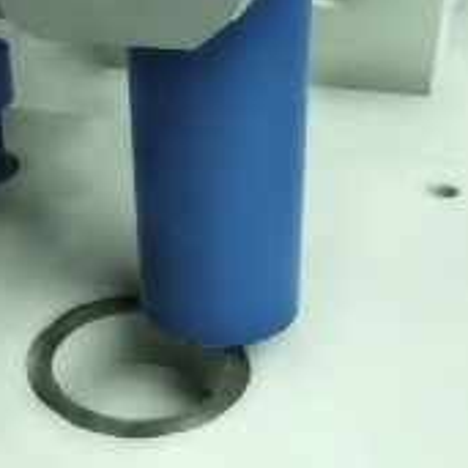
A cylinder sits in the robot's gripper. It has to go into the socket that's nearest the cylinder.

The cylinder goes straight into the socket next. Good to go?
Not yet. Tilt the cylinder's rear end 2° closer to the camera, pivoting on its leading end. Shift the cylinder 8.1 mm left and 7.7 mm closer to the camera. Then guide it straight in.
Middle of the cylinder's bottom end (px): (218, 304)
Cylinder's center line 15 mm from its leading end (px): (218, 174)
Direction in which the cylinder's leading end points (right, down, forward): [0.11, 0.89, 0.45]
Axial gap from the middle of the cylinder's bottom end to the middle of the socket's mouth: 1.2 mm
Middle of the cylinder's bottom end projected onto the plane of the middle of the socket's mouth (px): (218, 313)
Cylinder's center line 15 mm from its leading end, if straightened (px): (222, 176)
